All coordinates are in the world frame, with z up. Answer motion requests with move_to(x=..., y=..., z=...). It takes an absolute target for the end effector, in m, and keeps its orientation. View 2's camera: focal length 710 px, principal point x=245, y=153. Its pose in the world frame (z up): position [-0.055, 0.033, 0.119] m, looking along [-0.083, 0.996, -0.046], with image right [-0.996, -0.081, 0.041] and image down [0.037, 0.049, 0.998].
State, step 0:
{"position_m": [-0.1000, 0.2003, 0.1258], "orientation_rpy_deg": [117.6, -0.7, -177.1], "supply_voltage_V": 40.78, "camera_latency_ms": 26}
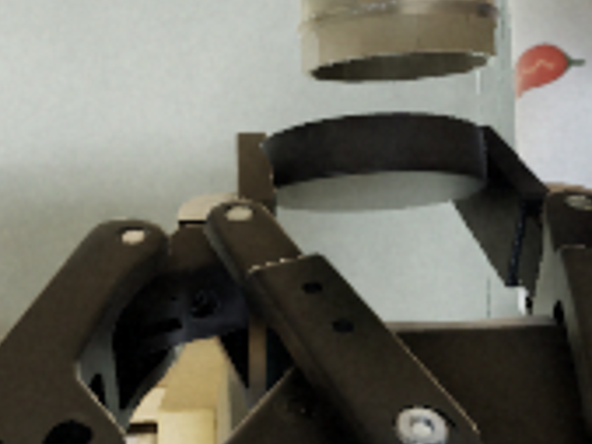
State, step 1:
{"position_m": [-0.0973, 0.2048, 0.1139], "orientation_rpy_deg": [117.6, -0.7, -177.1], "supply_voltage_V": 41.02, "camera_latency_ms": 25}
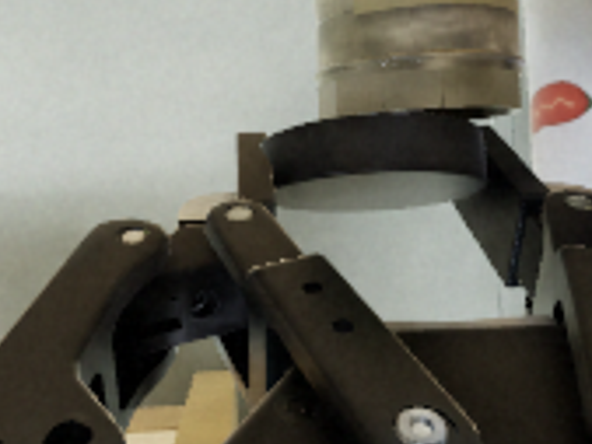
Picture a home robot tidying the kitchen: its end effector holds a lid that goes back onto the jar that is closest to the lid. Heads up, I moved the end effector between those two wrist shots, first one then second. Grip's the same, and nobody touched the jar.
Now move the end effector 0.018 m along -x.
move_to(x=-0.1153, y=0.2048, z=0.1139)

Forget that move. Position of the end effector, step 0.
[-0.1000, 0.2003, 0.1258]
